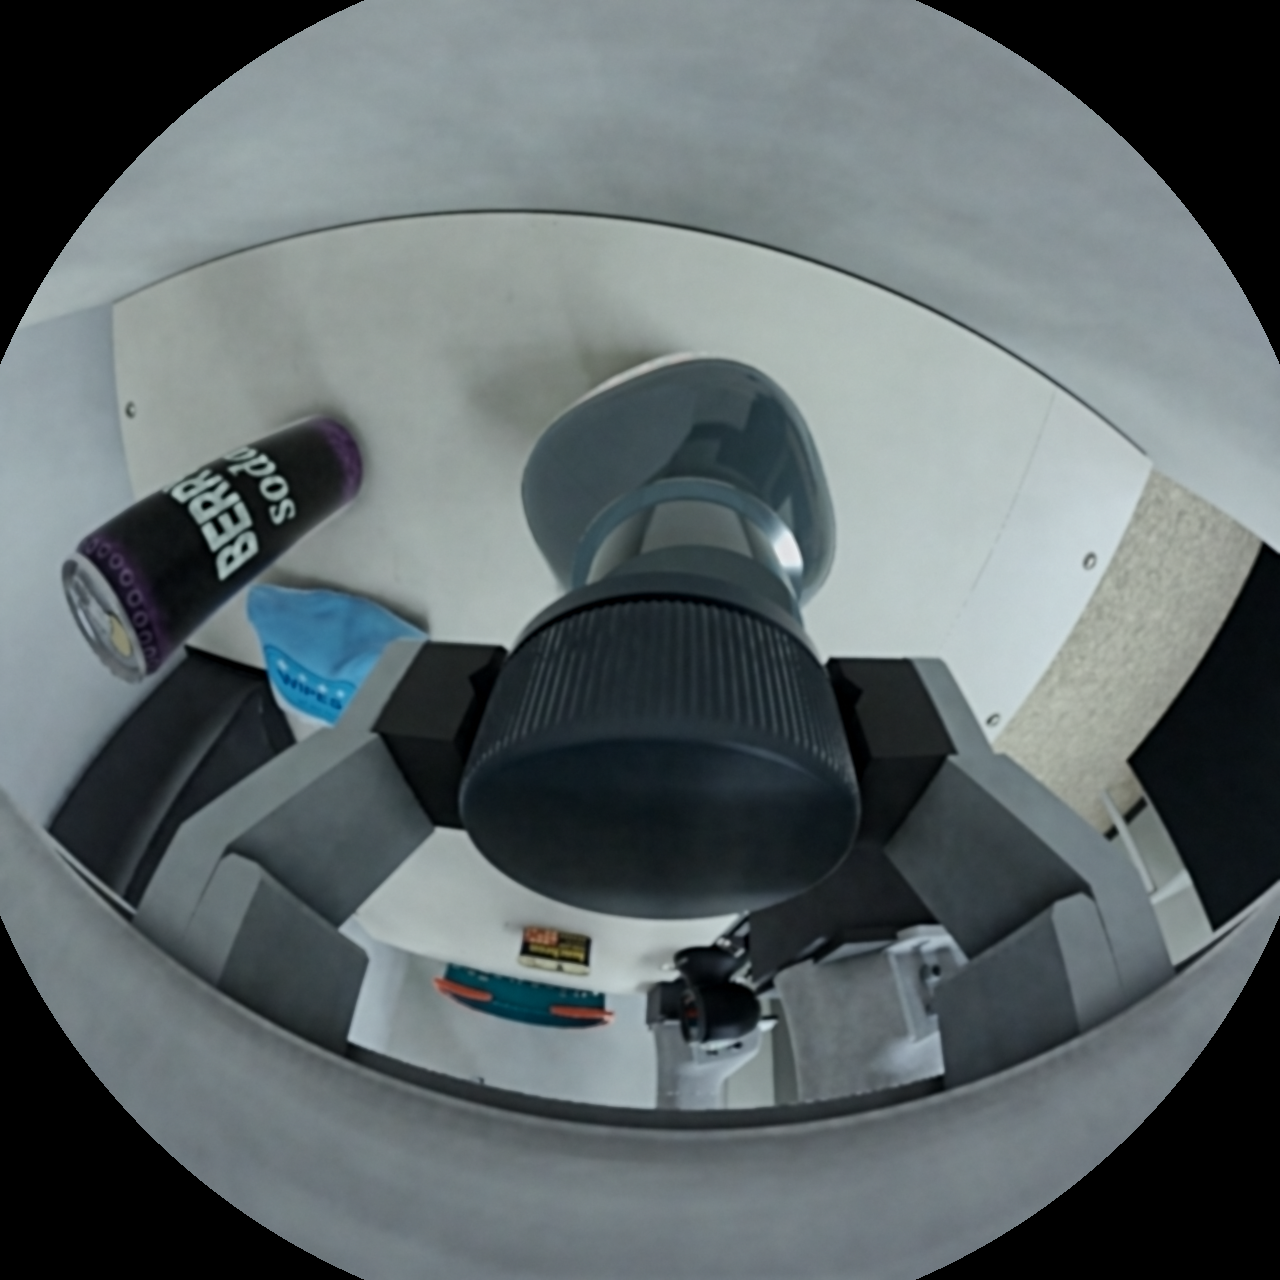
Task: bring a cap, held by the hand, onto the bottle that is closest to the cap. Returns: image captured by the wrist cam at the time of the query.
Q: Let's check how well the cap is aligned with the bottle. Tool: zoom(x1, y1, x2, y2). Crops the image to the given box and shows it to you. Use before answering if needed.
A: zoom(360, 410, 910, 960)
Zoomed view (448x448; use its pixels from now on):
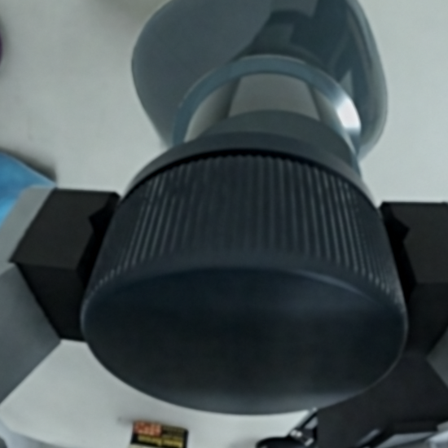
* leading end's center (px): (247, 249)
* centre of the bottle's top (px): (268, 197)
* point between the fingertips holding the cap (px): (249, 222)
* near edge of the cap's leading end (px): (243, 131)
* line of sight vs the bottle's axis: 37 deg
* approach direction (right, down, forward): [0.06, -0.59, 0.81]
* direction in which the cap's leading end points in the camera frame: [0.06, -0.62, 0.78]
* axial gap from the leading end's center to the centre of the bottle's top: 12 mm
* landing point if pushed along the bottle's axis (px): (249, 197)
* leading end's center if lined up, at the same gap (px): (270, 249)

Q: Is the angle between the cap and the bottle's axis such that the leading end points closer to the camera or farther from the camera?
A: closer
